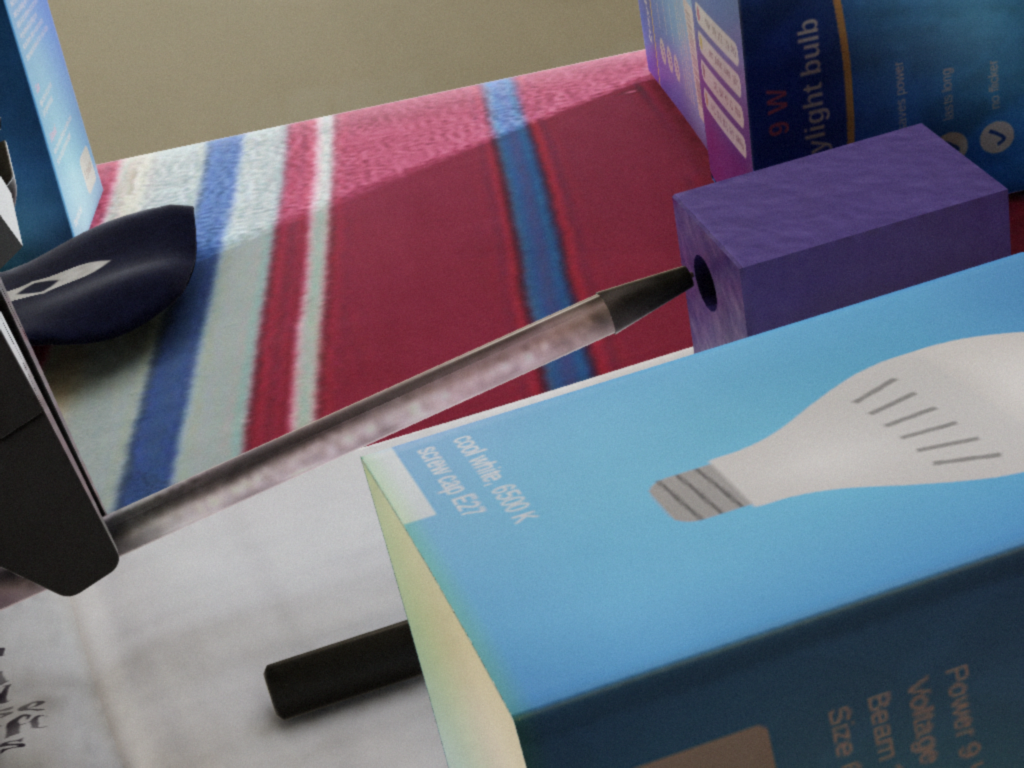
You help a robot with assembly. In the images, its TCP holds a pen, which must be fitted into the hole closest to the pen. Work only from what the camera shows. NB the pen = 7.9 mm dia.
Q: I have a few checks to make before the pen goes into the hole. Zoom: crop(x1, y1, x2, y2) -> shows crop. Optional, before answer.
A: crop(510, 130, 760, 380)
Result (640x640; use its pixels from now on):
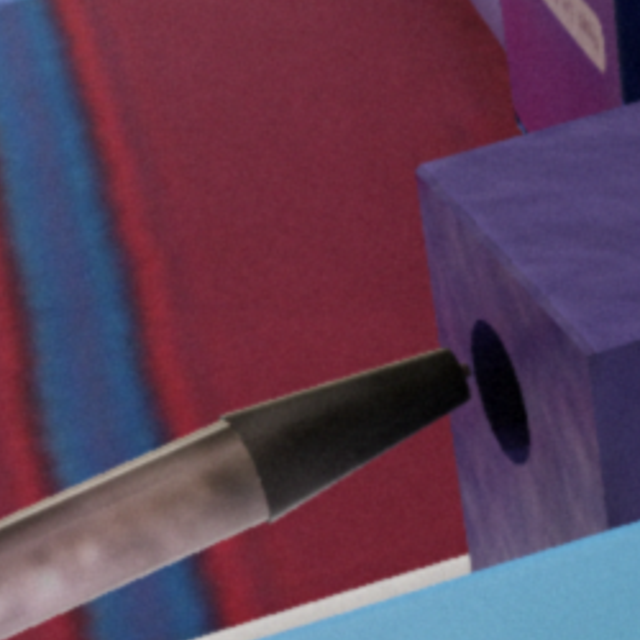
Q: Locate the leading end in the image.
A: (470, 367)
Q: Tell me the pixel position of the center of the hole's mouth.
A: (500, 393)
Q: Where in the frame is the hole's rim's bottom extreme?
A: (522, 467)
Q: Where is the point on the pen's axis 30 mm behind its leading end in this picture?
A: (71, 548)
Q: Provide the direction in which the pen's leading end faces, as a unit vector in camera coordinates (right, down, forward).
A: [0.90, -0.41, 0.12]
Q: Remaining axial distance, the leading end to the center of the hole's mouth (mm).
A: 2.4 mm
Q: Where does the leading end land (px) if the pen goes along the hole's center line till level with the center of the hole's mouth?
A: (502, 358)
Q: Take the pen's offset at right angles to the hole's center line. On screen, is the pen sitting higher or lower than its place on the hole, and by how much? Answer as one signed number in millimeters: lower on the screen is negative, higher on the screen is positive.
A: +2.2 mm
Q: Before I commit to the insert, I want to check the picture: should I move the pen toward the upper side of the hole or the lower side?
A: Move it toward the lower side in the picture.
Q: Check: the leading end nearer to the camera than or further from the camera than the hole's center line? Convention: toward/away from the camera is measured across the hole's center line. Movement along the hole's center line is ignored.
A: Nearer
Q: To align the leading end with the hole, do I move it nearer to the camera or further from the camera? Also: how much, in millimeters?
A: Further, 3.1 mm
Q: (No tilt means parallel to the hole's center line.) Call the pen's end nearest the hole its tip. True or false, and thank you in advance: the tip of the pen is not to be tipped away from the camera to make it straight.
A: False
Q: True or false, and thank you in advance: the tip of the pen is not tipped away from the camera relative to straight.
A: True
